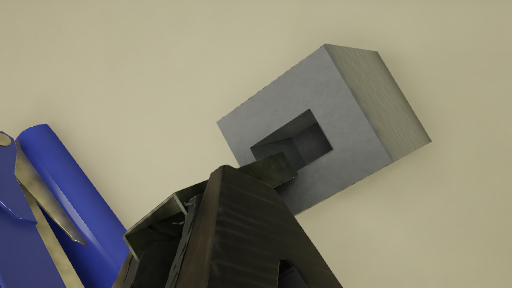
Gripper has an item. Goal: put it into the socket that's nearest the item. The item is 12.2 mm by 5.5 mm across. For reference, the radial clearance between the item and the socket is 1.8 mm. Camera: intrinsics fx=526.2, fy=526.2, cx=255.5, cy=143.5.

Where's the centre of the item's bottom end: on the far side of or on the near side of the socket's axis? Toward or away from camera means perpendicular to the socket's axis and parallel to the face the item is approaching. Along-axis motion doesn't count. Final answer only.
far side

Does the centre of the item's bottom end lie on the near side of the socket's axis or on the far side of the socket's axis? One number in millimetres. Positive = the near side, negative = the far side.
-4
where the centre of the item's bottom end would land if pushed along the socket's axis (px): [277, 175]
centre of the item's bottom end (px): [267, 179]
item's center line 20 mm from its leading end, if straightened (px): [209, 200]

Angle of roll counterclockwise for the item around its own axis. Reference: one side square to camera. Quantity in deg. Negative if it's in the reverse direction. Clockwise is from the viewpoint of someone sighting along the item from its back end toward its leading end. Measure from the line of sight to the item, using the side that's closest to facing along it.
10

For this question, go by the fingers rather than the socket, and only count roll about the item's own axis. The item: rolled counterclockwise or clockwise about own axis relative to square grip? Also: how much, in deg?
1 degree counterclockwise

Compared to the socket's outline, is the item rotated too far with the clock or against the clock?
against
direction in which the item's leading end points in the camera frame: [0.47, -0.15, 0.87]
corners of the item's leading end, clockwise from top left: [238, 183], [282, 150], [298, 174], [253, 207]

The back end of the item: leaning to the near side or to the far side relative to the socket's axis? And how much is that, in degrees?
0 degrees

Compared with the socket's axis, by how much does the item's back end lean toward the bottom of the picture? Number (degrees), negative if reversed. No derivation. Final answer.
3

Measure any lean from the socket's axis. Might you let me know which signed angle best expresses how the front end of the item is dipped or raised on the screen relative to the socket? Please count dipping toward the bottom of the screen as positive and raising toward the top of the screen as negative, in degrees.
-3°
